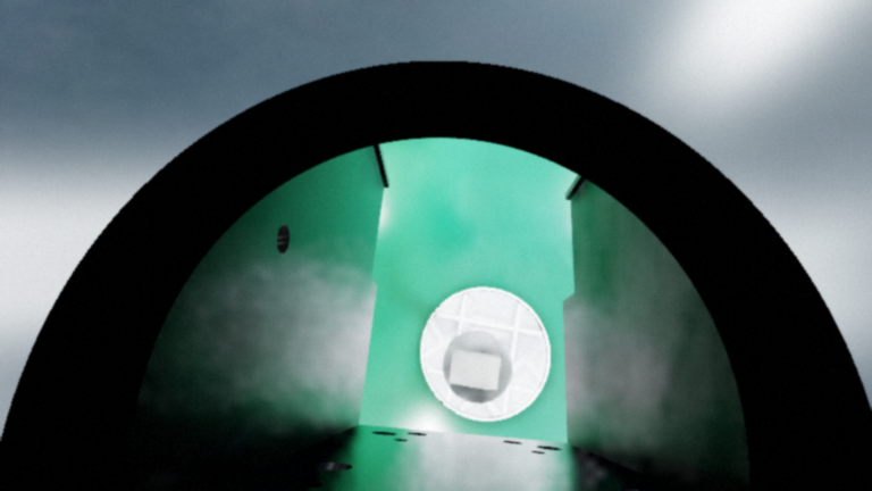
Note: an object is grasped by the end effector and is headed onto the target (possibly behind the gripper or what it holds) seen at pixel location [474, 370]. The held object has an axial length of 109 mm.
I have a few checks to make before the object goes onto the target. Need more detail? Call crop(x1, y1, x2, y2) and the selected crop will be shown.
crop(270, 140, 620, 490)
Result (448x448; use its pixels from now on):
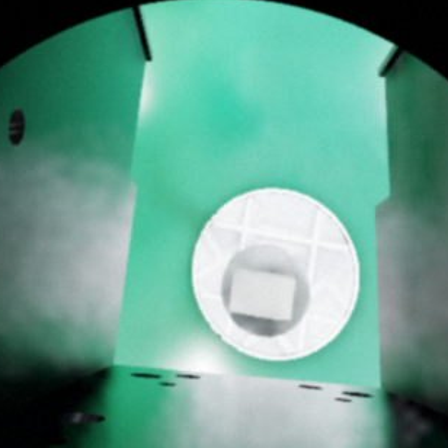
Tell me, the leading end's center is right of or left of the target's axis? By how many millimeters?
2.1 mm left
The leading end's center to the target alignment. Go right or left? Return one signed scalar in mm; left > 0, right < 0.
-2.1
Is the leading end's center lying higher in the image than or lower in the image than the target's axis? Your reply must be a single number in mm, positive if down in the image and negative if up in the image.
-5.1
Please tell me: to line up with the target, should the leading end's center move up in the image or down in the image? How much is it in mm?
5.1 mm down
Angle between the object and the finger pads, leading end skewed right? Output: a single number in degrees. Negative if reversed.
0
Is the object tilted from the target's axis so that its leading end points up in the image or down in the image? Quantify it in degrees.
8° down
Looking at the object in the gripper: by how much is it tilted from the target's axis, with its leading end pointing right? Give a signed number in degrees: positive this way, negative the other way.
-6
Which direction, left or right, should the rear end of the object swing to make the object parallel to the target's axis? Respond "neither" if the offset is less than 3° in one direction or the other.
left
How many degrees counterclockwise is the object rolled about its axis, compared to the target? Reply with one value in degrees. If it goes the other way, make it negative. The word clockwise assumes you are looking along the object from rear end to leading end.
6
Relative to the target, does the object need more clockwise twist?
Yes.
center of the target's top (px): [261, 295]
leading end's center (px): [250, 285]
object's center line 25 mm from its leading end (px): [259, 277]
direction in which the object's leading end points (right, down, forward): [0.01, 0.35, 0.94]
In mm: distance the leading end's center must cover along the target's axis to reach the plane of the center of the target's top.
Can't tell exactly from nearly end-on: about 21 to 37 mm. A look from the side would settle it.
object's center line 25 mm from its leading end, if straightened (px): [245, 296]
